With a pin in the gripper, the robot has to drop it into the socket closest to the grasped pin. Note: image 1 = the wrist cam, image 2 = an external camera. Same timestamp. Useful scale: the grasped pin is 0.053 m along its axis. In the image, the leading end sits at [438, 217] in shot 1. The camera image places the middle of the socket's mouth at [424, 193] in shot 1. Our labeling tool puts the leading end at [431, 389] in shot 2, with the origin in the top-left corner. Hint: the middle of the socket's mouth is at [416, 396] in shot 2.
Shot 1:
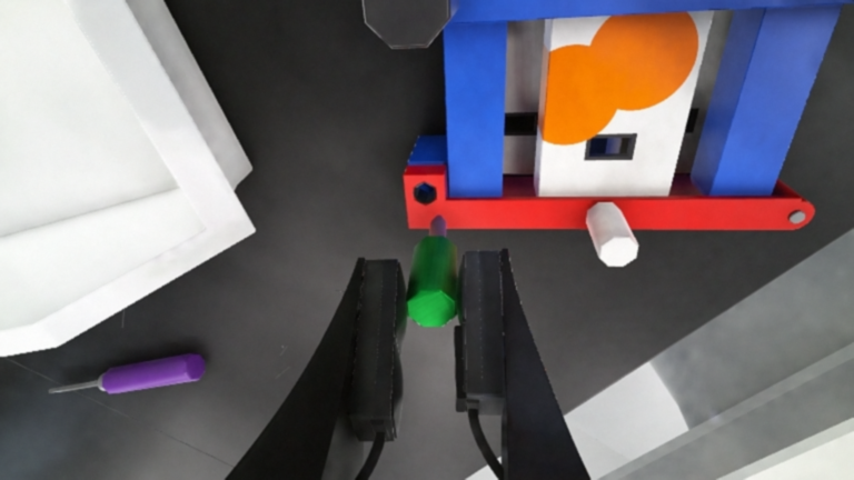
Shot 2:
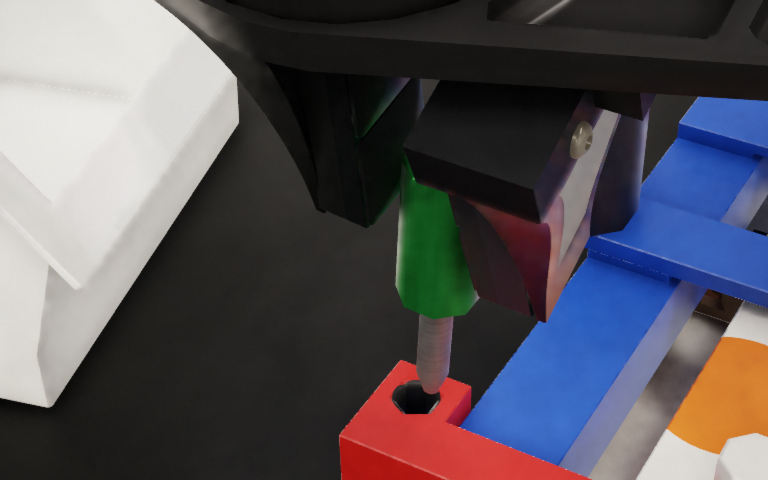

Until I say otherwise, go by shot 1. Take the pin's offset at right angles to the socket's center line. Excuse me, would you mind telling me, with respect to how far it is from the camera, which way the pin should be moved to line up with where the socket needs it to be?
Nearer the camera
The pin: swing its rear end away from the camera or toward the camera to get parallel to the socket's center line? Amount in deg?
away, 0.8°
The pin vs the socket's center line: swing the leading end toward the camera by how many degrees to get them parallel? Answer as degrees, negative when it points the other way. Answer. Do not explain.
0.8
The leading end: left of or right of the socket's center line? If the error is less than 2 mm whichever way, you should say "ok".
right
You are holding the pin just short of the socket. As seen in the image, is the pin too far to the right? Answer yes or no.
Yes
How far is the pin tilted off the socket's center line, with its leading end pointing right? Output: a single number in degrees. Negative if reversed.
-3.3
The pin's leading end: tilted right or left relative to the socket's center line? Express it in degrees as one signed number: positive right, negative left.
-3.3
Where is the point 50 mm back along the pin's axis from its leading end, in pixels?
[431, 302]
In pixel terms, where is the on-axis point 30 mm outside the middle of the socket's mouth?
[413, 232]
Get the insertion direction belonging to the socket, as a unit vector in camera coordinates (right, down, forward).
[0.12, -0.52, 0.84]
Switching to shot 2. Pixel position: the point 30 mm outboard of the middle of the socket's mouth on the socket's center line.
[415, 277]
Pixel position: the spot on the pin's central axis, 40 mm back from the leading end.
[443, 222]
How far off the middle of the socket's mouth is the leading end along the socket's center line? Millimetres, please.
10 mm
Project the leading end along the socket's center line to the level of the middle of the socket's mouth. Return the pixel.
[430, 426]
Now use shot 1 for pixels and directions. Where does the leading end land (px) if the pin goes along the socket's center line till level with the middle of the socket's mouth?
[441, 206]
